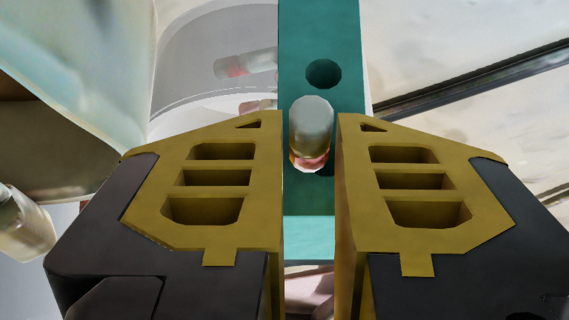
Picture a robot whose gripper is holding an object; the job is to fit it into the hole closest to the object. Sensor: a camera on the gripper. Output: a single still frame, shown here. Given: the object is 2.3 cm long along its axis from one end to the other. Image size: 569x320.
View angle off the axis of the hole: 26°
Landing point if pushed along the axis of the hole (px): (307, 175)
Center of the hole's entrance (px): (325, 159)
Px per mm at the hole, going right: 4.4
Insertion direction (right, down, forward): [0.01, 0.44, 0.90]
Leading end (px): (308, 155)
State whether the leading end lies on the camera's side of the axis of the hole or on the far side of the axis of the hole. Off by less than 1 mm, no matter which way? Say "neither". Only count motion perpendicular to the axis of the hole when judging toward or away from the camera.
Camera's side
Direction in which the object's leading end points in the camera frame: [0.01, 0.33, 0.94]
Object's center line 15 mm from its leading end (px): (310, 129)
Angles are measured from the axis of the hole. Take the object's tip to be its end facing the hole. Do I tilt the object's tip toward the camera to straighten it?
Yes.
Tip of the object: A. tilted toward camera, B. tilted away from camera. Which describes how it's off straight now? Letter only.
B
